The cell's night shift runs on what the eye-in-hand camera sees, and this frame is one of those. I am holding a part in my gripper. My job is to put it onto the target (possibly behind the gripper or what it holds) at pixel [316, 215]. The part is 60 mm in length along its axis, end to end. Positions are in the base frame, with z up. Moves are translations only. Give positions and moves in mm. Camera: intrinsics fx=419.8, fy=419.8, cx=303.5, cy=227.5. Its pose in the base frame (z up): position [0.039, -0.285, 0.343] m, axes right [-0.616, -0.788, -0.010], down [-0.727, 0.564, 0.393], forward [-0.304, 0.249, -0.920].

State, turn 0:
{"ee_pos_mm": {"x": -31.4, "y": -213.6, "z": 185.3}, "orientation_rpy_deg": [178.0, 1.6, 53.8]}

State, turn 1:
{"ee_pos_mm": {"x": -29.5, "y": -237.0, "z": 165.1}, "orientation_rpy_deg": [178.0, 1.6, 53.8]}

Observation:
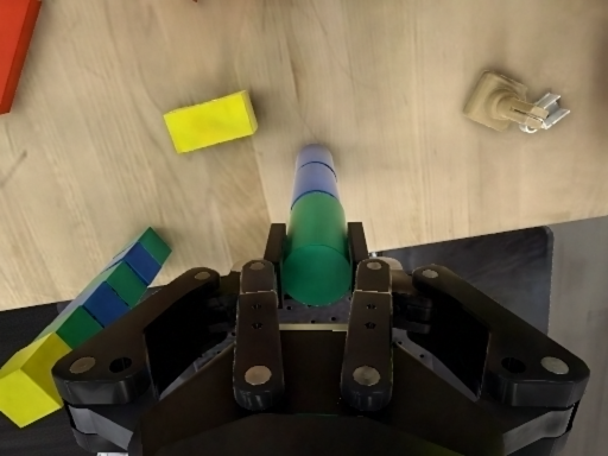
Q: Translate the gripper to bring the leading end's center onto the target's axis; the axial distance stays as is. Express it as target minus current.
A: {"x": -1.6, "y": 1.8, "z": 0.0}
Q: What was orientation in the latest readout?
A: [178.0, 1.6, 53.8]
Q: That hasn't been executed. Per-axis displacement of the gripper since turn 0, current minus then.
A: {"x": 1.9, "y": -23.4, "z": -20.2}
